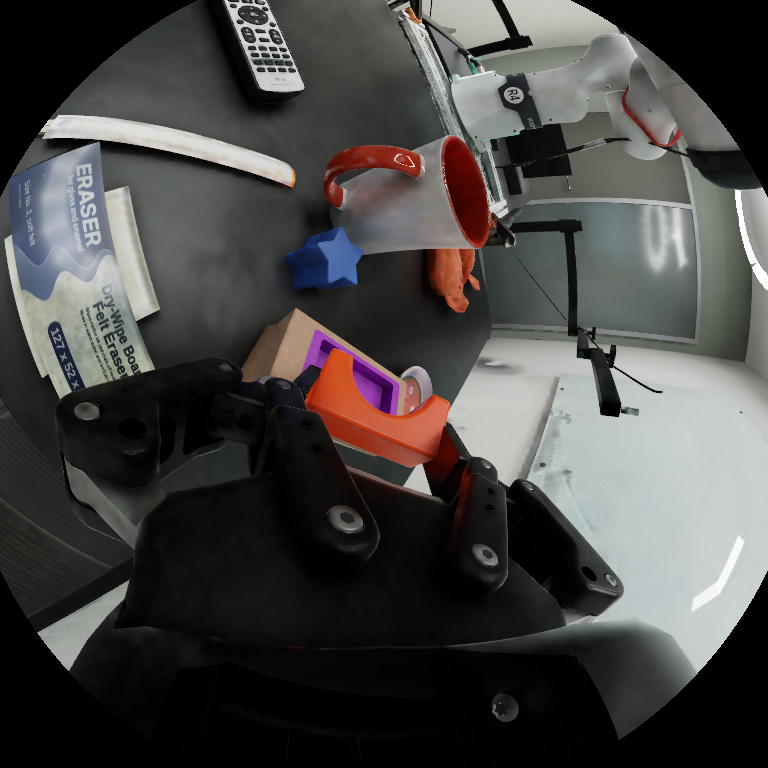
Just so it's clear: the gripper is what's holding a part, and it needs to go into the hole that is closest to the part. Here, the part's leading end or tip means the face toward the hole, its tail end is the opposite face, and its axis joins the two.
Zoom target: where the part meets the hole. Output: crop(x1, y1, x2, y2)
crop(130, 230, 470, 570)
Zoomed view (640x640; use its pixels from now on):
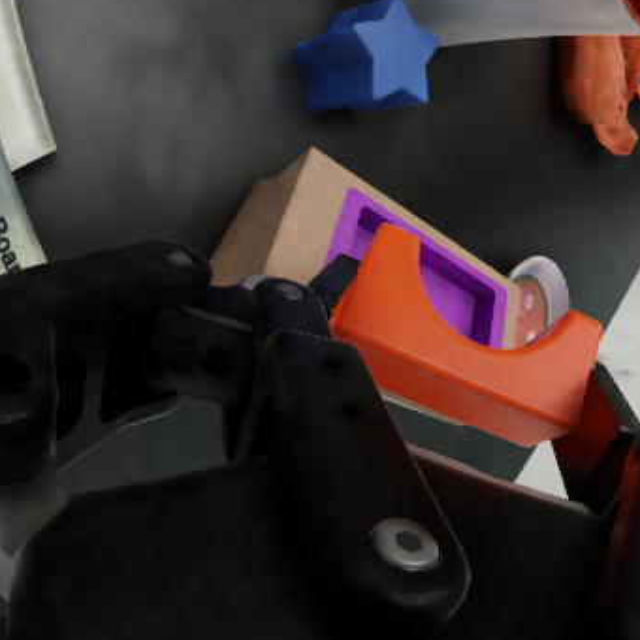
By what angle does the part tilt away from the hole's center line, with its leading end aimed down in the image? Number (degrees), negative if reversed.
14
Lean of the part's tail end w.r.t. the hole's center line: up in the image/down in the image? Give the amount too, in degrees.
Up, 14°
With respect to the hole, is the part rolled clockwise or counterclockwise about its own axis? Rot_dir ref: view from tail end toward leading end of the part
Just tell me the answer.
Clockwise
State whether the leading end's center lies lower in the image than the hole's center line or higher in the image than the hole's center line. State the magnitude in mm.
Lower, 21.3 mm
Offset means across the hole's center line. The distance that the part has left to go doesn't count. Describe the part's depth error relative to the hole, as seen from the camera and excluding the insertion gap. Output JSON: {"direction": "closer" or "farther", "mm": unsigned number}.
{"direction": "closer", "mm": 27.8}
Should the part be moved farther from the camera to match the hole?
Yes
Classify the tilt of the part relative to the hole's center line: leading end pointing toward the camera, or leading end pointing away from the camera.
Away
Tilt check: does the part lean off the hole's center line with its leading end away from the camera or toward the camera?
Away
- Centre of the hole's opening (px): (426, 292)
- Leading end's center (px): (445, 360)
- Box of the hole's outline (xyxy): [336, 203, 496, 373]
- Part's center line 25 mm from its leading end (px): (474, 330)
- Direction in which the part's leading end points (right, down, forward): [-0.32, 0.39, 0.86]
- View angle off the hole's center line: 45°
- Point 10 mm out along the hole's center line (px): (446, 284)
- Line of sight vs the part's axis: 23°
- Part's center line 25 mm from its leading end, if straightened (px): (515, 342)
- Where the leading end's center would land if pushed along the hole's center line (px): (387, 375)
